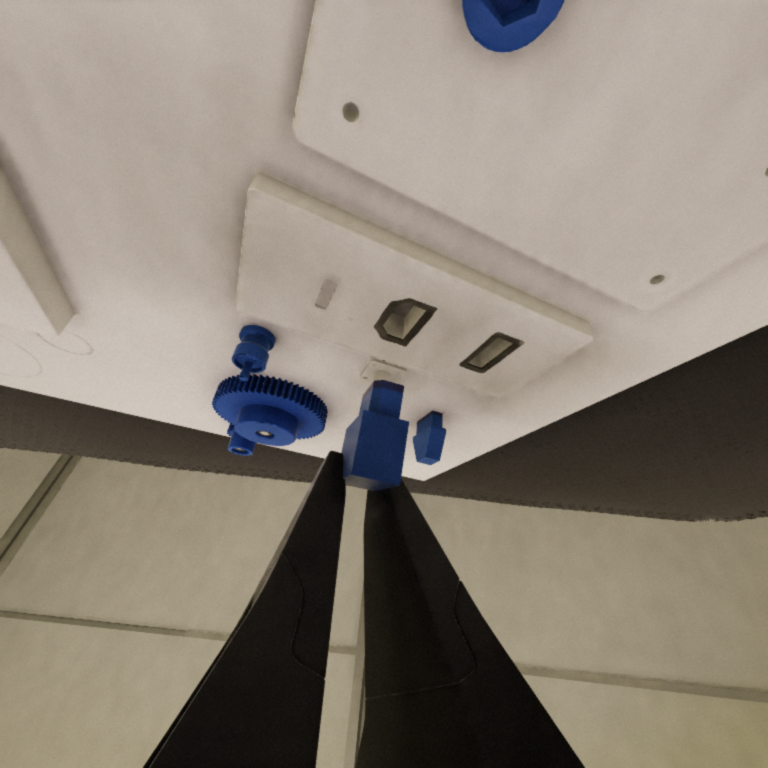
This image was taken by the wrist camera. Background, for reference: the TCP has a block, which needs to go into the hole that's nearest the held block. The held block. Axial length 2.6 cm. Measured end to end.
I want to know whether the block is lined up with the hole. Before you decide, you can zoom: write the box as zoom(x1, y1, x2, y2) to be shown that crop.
zoom(180, 230, 490, 540)
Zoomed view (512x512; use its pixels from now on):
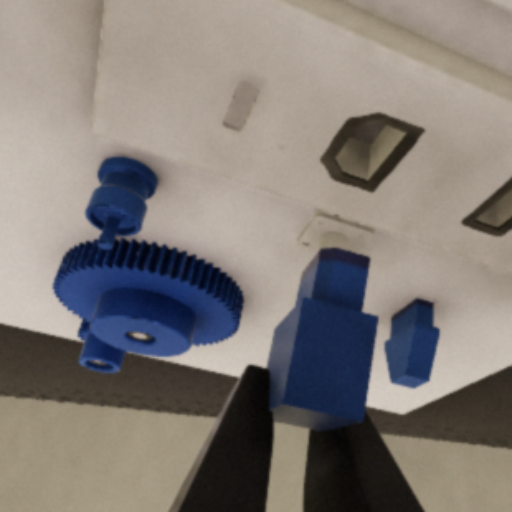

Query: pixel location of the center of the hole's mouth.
(366, 152)

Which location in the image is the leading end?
(332, 267)

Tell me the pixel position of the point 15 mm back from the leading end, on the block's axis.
(317, 351)

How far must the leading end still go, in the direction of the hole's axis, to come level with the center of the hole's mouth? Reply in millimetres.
32.1 mm

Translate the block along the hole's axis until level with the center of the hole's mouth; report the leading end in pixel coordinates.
(348, 129)

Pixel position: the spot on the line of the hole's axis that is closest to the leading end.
(354, 286)

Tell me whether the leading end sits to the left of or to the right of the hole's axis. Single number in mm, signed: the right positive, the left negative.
-4.2

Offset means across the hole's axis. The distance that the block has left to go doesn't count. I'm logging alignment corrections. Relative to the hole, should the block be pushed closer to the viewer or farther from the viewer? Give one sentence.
It should be pushed farther from the viewer.

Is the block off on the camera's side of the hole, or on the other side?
the camera's side

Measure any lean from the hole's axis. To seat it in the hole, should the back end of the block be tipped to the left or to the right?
right

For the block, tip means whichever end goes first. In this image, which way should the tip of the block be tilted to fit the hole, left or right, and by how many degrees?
Left, 4 degrees

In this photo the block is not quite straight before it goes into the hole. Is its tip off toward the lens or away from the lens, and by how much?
Toward the lens, 8°

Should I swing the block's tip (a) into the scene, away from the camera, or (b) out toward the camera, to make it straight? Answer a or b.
a
